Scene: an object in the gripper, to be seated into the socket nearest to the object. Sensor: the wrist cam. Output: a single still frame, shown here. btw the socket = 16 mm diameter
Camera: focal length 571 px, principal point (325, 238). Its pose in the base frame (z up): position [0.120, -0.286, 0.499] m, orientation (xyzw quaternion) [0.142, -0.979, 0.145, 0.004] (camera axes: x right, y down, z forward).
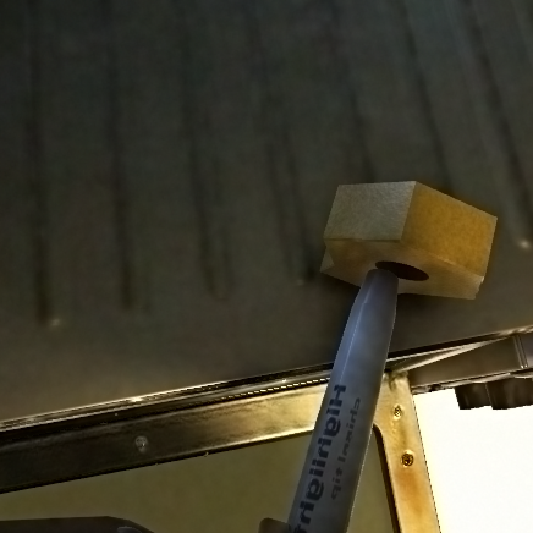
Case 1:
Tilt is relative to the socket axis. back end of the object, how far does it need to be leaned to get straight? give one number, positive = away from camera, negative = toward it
+12°
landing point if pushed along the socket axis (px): (385, 266)
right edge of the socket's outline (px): (428, 278)
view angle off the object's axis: 63 deg
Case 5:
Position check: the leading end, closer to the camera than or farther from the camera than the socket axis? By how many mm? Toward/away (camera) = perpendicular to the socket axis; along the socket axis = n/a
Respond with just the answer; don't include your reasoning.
1.0 mm closer
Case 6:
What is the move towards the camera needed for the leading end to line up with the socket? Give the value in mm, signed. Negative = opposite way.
-1.0
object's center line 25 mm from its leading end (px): (361, 356)
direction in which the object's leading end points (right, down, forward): [0.28, -0.83, 0.48]
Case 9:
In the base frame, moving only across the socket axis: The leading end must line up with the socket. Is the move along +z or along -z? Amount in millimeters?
0.6 mm -z
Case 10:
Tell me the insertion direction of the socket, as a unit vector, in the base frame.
[0.00, -1.00, 0.00]
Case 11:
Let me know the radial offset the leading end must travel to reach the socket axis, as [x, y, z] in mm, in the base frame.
[-4.9, 0.0, -0.6]
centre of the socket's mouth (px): (401, 271)
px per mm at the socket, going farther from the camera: 0.9
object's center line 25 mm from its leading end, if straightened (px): (360, 361)
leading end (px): (383, 276)
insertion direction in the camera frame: [0.28, -0.92, 0.28]
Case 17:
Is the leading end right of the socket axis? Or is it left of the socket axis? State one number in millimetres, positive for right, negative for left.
-4.8
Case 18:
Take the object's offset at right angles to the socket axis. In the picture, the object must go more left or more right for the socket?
More right
